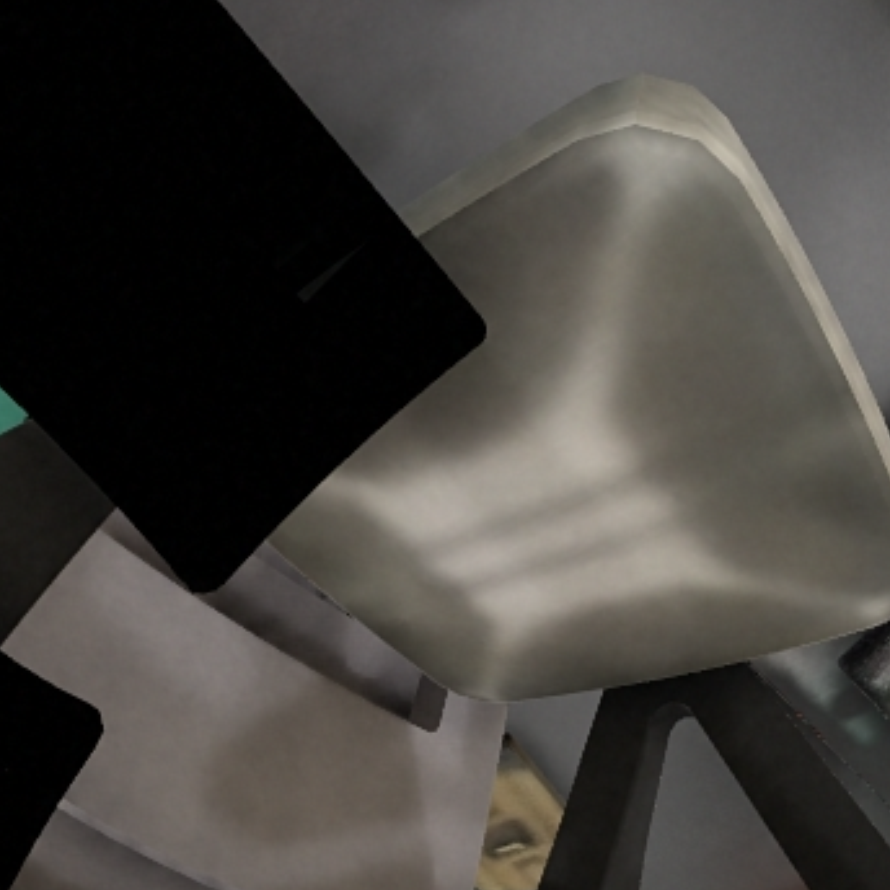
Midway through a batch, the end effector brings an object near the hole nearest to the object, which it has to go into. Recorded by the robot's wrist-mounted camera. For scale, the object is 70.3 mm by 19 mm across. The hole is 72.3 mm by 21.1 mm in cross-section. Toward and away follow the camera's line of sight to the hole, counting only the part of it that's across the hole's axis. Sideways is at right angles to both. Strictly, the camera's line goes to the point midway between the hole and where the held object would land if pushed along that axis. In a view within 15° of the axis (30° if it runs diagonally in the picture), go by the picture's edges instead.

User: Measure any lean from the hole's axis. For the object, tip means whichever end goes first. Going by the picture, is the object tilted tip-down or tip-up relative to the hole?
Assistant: tip-up
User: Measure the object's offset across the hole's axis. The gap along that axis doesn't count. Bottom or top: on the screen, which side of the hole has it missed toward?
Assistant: bottom
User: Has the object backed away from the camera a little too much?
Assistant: Yes
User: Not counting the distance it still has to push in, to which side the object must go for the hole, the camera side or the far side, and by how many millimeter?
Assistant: To the camera side, 2.7 mm.
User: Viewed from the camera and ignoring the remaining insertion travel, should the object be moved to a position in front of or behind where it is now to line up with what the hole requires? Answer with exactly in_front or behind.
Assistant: in_front
